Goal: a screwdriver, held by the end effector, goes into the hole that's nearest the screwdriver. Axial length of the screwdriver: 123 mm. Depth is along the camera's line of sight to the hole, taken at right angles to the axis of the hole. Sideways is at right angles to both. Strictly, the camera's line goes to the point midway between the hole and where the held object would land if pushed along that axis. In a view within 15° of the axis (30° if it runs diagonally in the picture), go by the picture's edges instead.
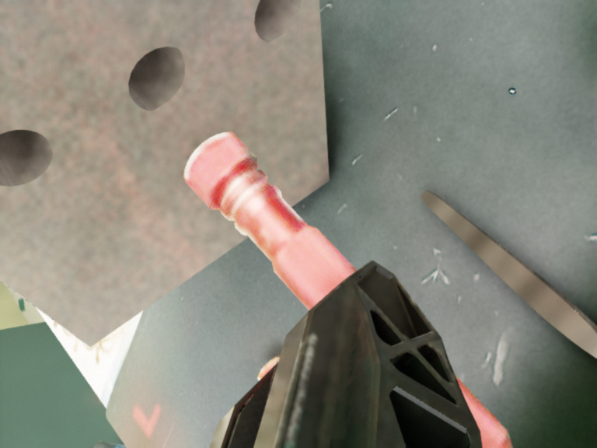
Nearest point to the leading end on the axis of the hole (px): (210, 135)
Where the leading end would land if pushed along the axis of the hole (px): (155, 99)
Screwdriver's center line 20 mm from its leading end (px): (263, 218)
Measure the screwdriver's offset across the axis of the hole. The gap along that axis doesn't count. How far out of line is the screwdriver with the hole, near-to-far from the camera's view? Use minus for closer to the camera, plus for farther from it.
+4.2 mm
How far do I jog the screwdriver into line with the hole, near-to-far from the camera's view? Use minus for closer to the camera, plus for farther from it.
-4.2 mm
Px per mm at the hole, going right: 4.2
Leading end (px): (206, 155)
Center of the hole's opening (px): (157, 79)
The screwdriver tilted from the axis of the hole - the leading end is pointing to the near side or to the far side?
Near side
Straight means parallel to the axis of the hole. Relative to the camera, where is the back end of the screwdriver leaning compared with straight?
Away from the camera
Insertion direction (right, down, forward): [-0.61, -0.65, 0.45]
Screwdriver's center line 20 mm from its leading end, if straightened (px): (258, 212)
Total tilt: 11°
